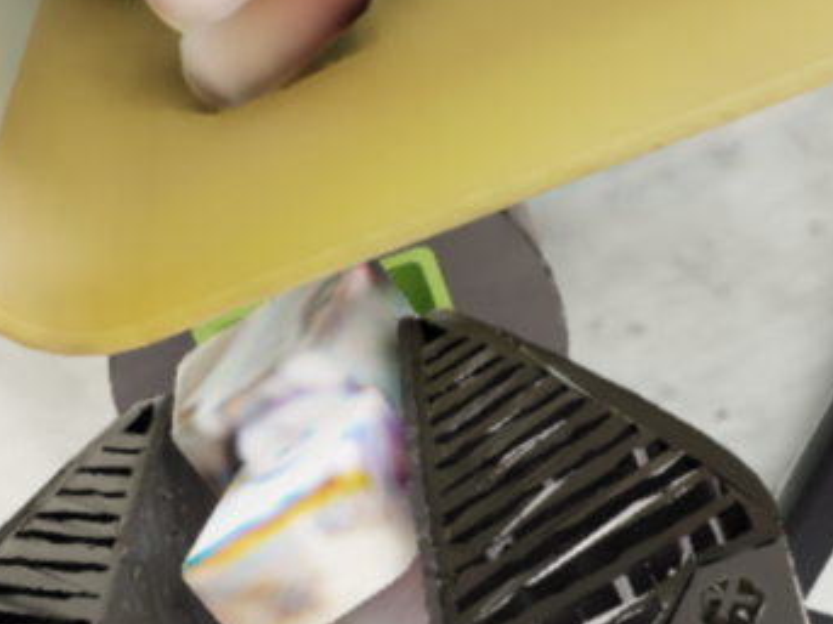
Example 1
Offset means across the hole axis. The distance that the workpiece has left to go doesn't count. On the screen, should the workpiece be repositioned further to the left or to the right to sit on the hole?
It should be repositioned further to the right.
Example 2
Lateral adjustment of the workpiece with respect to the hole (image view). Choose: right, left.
Right
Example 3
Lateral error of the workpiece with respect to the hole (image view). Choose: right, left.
Left
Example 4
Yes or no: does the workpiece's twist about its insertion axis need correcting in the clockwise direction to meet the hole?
Yes
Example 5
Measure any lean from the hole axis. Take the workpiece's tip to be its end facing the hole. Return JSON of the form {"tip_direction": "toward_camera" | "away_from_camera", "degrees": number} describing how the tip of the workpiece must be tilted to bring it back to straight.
{"tip_direction": "toward_camera", "degrees": 7.2}
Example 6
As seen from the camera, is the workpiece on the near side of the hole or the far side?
near
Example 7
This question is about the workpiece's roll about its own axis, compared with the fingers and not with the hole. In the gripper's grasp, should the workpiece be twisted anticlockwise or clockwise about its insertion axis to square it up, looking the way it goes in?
Clockwise
